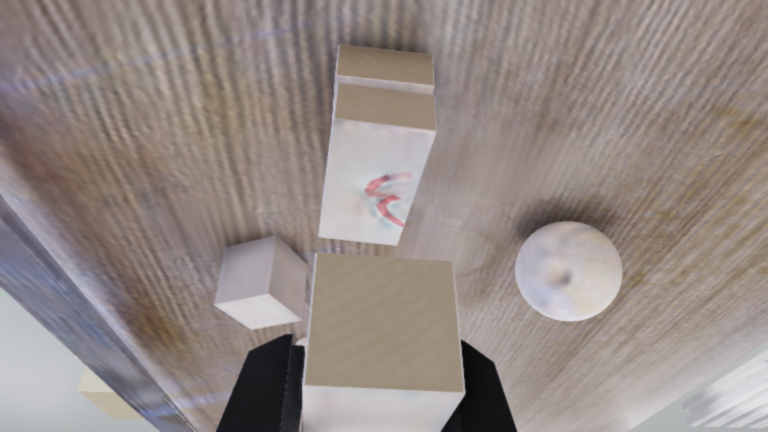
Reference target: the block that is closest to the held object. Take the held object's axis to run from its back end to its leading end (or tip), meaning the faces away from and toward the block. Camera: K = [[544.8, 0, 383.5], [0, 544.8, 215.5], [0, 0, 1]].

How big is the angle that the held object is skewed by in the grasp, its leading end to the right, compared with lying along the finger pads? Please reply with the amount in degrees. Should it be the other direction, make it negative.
-1
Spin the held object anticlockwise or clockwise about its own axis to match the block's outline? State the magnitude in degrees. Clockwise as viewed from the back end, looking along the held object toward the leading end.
Clockwise, 2°
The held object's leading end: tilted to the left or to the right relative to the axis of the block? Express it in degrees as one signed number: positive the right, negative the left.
-1
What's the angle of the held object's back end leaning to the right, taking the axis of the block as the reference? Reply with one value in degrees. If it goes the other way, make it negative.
1
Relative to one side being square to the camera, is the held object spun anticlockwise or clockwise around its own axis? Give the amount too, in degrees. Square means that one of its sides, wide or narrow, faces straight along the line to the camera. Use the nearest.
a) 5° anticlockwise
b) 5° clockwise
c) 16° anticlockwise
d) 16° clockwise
b
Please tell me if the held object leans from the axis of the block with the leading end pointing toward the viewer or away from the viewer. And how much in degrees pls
Away, 2°
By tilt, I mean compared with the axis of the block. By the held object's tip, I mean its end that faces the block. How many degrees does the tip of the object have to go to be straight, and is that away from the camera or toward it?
2°, toward the camera
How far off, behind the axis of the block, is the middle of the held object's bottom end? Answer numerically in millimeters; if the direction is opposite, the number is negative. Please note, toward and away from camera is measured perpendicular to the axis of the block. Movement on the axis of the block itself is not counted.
-8.3
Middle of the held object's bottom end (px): (370, 321)
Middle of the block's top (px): (368, 192)
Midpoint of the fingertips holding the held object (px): (370, 352)
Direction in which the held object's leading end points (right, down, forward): [0.00, -0.79, 0.61]
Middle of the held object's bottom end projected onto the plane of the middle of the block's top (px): (376, 175)
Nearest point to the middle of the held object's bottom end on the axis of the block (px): (362, 334)
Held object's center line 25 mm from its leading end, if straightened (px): (367, 423)
